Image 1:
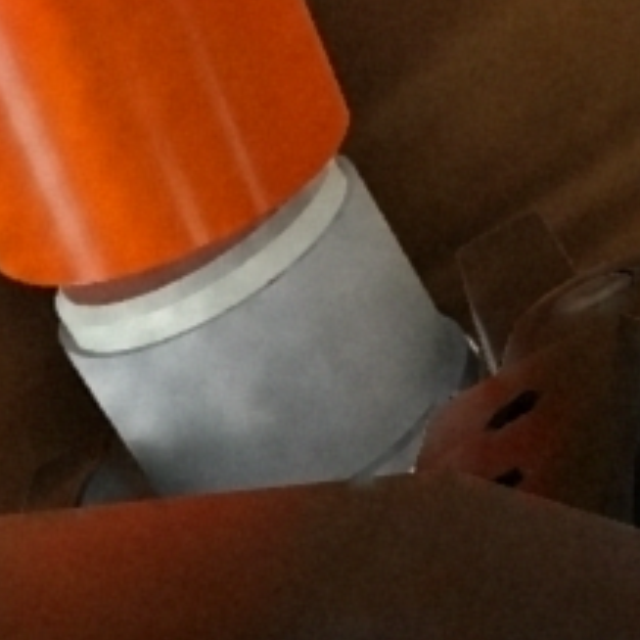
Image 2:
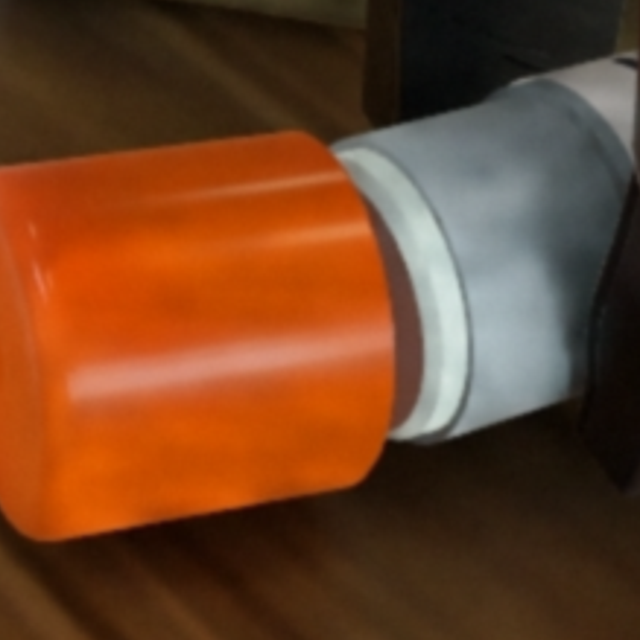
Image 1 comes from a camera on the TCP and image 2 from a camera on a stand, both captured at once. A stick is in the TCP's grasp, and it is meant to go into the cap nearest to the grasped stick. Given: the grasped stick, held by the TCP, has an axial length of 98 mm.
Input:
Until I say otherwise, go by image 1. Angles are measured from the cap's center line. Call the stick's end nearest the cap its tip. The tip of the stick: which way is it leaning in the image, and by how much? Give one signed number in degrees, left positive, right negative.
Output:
8°

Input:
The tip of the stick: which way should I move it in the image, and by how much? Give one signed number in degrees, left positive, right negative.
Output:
-8°

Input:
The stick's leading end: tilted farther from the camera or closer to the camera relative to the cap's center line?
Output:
Farther
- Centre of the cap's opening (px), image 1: (171, 183)
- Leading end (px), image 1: (183, 215)
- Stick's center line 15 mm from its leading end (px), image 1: (285, 380)
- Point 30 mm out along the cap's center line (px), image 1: (320, 527)
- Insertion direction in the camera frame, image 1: [-0.37, -0.87, -0.33]
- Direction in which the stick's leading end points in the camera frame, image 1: [-0.49, -0.82, -0.30]
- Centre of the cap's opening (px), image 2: (316, 308)
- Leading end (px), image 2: (348, 303)
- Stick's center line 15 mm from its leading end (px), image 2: (510, 254)
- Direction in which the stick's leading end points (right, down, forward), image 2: [-0.86, 0.25, -0.44]
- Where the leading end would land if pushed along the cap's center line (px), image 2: (317, 308)
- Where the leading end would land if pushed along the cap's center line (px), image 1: (170, 184)
